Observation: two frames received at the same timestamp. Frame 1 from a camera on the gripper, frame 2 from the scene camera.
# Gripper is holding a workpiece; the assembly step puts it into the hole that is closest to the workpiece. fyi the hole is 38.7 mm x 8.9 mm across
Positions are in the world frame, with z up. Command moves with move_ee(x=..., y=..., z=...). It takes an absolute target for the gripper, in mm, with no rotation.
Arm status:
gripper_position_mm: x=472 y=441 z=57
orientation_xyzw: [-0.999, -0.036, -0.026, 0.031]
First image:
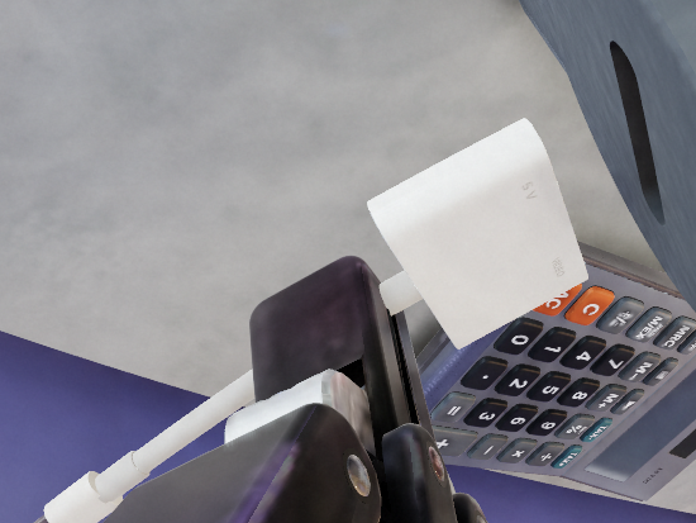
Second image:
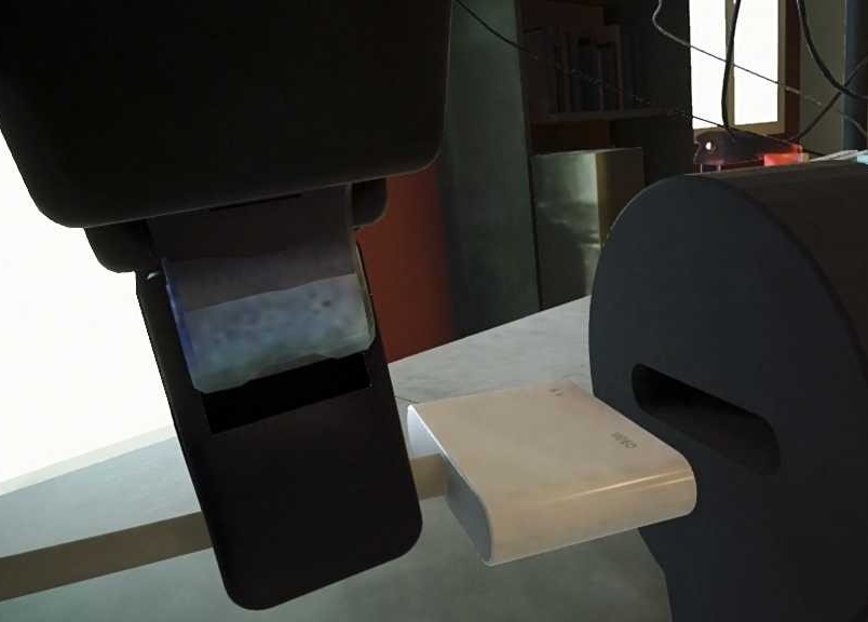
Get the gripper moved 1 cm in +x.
move_ee(x=482, y=441, z=57)
